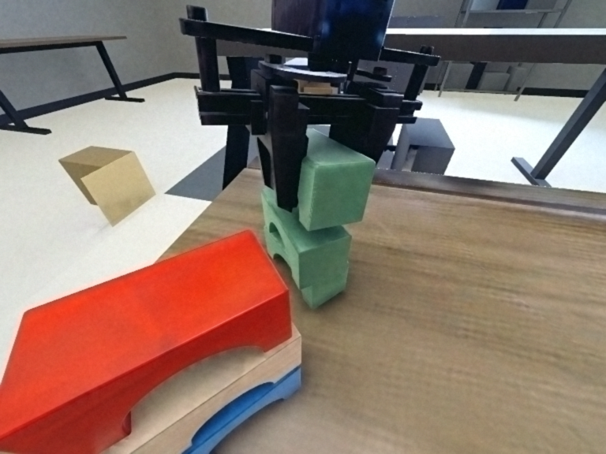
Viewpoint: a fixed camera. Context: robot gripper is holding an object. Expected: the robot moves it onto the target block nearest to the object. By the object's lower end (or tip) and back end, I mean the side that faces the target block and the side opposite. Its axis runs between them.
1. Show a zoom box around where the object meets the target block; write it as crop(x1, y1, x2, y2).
crop(210, 70, 430, 290)
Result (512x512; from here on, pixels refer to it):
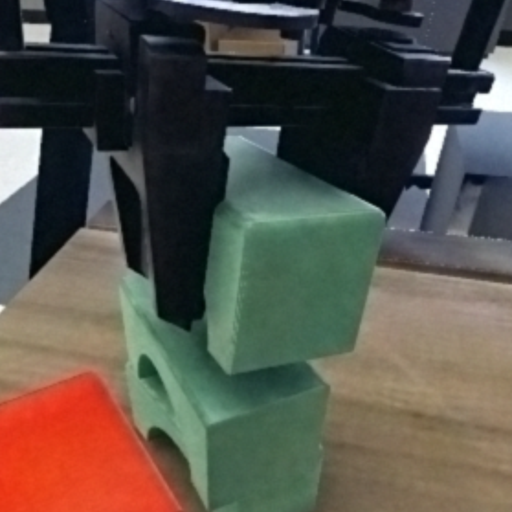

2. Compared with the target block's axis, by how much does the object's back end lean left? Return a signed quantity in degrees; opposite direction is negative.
-4

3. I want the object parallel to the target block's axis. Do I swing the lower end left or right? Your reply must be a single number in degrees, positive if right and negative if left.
4

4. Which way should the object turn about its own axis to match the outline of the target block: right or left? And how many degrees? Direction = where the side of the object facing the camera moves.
1° right

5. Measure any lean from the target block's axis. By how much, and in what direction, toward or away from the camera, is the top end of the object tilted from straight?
7° away from the camera

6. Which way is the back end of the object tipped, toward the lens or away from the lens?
Away from the lens

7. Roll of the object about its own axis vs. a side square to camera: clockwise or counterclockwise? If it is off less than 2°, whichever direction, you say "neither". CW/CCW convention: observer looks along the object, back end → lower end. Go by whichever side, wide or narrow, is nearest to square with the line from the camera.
counterclockwise
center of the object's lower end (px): (230, 297)
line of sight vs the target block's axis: 53°
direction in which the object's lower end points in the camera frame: [-0.06, 0.82, 0.56]
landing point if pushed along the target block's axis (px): (230, 320)
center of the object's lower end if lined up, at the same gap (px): (212, 301)
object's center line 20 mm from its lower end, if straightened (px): (231, 220)
